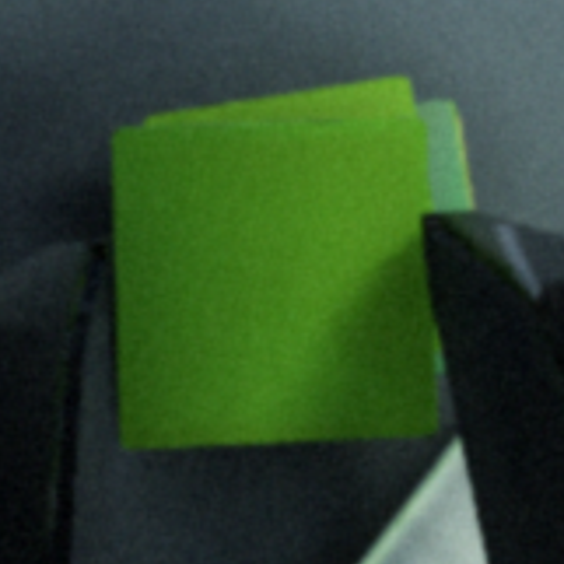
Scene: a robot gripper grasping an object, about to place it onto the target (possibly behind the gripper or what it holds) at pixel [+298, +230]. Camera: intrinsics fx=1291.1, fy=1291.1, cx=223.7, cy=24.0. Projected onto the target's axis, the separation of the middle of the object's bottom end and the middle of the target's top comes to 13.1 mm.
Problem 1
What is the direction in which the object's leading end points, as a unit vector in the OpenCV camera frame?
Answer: [-0.04, 0.03, 1.00]
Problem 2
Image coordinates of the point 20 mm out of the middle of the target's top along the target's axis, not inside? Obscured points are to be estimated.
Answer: (312, 222)
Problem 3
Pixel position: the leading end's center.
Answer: (271, 276)
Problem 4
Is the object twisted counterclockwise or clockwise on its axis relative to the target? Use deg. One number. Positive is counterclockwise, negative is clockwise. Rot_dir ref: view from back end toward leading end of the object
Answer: -7
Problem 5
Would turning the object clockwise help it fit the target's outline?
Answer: No.
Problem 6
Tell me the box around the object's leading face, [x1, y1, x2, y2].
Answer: [112, 116, 430, 438]
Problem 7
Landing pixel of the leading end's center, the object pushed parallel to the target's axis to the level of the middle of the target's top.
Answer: (266, 275)
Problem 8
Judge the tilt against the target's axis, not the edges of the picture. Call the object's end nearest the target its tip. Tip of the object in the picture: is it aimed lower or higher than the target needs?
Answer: higher
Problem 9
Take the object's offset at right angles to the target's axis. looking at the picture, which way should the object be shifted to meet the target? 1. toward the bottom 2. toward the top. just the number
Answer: 2
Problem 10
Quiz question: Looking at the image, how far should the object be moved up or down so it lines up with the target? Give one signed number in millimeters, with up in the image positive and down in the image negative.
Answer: +4 mm
